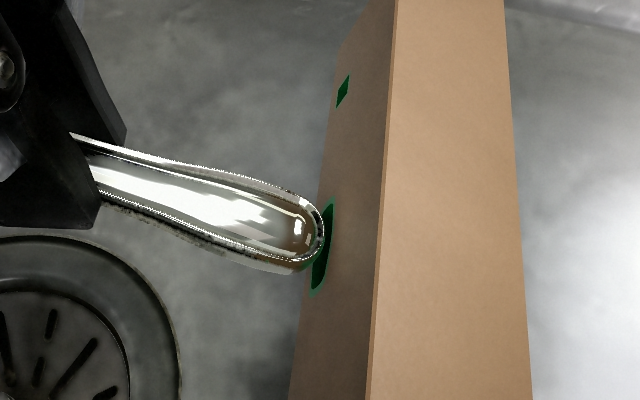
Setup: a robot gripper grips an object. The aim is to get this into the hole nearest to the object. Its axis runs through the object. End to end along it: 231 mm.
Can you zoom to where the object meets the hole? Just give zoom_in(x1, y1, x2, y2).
zoom_in(0, 20, 380, 400)
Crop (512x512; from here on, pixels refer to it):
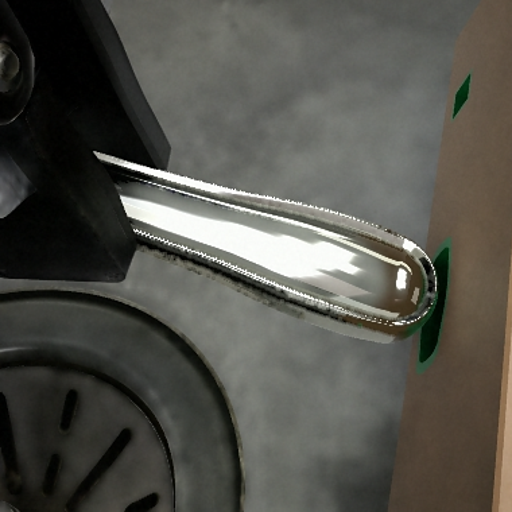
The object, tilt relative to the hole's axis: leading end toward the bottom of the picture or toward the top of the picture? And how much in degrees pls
down, 1°
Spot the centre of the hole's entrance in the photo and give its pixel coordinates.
(434, 303)
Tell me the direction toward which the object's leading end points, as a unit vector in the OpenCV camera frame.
[0.89, 0.32, 0.32]
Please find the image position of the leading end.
(432, 301)
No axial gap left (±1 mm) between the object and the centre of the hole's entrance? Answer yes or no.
yes
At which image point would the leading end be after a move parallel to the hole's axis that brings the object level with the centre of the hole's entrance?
(435, 302)
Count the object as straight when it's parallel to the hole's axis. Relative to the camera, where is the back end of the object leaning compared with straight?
Toward the camera
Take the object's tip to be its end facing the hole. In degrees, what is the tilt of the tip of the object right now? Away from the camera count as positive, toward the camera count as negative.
+3°
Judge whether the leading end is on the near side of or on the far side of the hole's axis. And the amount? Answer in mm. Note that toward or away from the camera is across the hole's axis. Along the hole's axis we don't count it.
near side, 1 mm
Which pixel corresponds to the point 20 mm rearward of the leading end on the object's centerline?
(326, 266)
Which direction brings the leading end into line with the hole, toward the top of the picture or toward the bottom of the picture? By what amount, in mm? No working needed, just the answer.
0 mm
